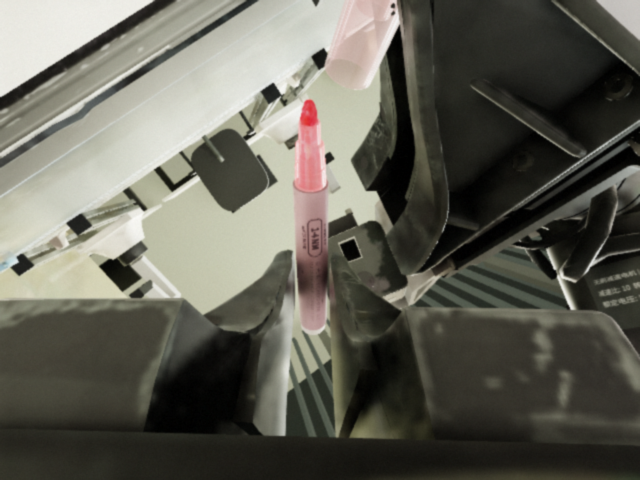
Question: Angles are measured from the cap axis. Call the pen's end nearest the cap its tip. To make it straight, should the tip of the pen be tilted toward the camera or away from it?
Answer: The tip should be tilted 12° toward the camera.
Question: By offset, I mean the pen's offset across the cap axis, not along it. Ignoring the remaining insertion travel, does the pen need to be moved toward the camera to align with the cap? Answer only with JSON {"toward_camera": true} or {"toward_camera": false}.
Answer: {"toward_camera": false}
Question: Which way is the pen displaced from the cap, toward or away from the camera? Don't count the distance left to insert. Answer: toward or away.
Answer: toward
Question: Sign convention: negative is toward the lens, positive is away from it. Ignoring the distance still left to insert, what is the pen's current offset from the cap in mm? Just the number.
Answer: -4.3
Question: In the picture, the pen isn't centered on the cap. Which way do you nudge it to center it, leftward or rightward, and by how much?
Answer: Rightward, 7.0 mm
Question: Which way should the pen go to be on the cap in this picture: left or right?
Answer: right
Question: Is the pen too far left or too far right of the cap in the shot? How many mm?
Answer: Left, 7.0 mm
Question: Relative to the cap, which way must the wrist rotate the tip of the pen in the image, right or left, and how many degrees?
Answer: Right, 19 degrees
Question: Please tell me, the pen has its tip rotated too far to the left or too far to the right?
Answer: Too far to the left.
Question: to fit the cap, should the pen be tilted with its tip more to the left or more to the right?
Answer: right
